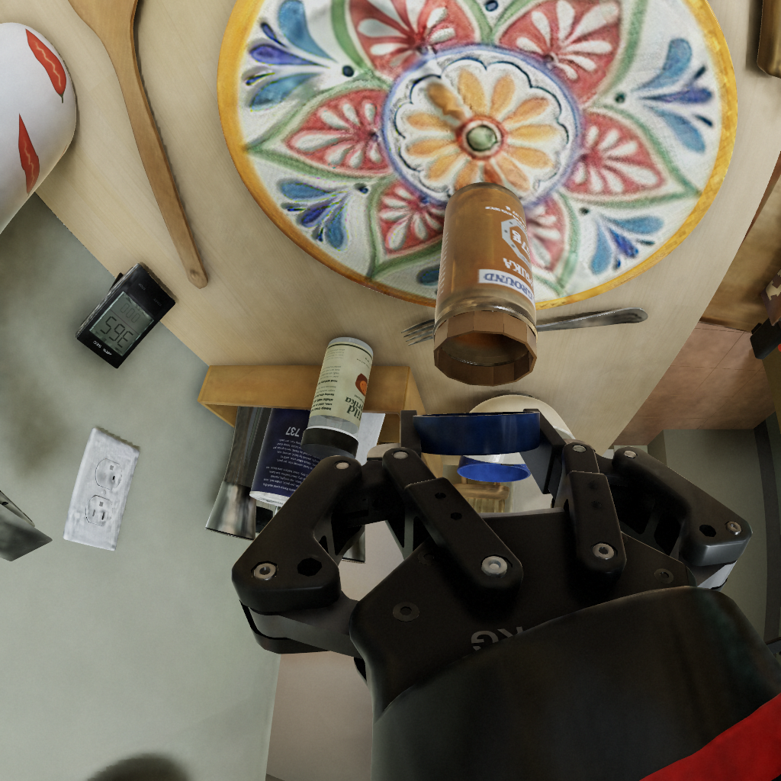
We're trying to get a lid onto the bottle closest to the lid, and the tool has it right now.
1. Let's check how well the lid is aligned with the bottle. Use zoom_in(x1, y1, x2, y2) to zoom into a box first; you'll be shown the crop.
zoom_in(350, 270, 570, 490)
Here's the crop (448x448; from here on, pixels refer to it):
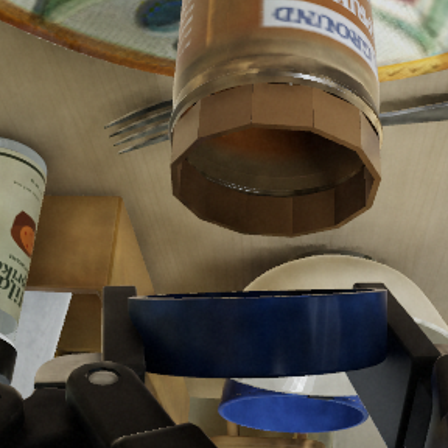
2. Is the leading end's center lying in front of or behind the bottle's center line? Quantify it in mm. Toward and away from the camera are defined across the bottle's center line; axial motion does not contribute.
0 mm
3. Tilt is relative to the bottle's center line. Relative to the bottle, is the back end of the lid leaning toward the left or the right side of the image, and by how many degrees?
Toward the right side, 5 degrees
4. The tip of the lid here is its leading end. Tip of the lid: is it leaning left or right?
Left.
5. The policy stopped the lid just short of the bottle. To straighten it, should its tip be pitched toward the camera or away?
Its tip should be pitched away from the camera.
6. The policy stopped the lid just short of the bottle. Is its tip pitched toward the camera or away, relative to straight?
Its tip is pitched toward the camera.
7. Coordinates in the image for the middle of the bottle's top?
(274,187)
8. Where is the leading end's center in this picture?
(257,293)
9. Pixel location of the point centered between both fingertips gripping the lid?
(239,320)
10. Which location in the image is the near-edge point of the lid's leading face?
(261,297)
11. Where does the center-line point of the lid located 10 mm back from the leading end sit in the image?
(258,344)
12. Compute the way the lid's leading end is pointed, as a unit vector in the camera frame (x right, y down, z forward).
[-0.03, -1.00, 0.04]
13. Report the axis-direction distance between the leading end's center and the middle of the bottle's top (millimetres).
24
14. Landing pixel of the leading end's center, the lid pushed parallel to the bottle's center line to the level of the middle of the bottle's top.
(262,188)
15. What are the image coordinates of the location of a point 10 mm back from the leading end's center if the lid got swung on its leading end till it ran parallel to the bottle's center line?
(254,341)
